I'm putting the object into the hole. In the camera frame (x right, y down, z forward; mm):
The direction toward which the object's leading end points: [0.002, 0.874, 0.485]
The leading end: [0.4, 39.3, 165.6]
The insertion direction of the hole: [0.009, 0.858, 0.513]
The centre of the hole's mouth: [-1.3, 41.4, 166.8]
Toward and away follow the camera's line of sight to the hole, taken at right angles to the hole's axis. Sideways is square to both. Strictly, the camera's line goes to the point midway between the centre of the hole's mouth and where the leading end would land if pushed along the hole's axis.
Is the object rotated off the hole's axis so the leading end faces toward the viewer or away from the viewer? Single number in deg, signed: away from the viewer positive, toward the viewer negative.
-2

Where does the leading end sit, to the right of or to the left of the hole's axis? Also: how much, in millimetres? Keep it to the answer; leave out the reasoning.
1.7 mm right

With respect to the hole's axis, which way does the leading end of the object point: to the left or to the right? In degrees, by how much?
0°
